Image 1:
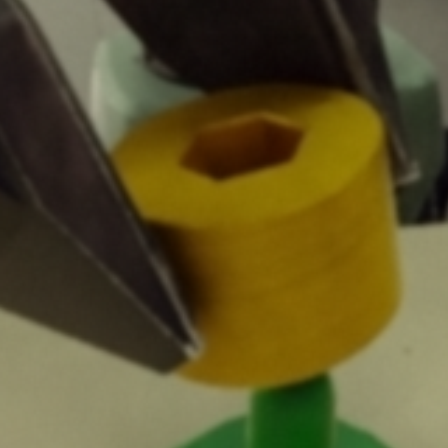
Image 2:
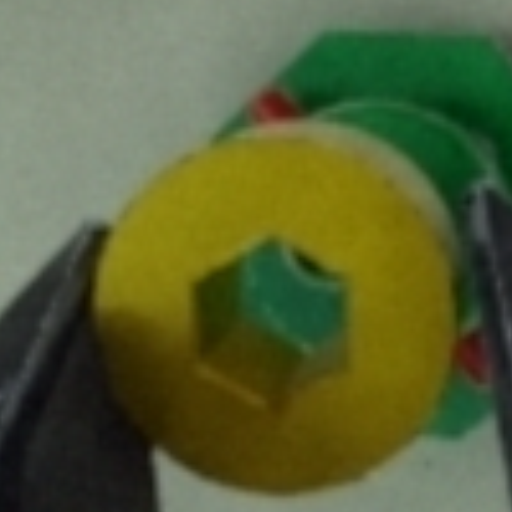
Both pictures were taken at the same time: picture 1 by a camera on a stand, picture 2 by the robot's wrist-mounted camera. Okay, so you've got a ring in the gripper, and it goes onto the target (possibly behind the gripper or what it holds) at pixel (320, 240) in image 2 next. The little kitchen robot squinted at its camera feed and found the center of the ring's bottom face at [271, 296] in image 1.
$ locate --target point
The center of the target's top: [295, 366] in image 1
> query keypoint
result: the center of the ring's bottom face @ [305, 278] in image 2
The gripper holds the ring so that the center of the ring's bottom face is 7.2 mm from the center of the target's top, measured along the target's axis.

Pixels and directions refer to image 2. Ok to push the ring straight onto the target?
Not yet. Tilt the ring's tail end 9° up in the image and 7° farther from the camera, pivoting on its leading end. Shift the ring 3.0 mm up in the image. Then guide it straight on.
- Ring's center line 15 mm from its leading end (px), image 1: [245, 163]
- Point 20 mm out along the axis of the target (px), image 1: [305, 191]
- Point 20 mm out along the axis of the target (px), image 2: [244, 247]
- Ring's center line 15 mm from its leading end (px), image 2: [275, 317]
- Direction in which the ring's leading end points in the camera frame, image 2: [0.14, -0.13, 0.98]
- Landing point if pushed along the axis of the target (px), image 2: [329, 273]
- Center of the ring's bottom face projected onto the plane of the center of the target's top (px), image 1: [269, 355]
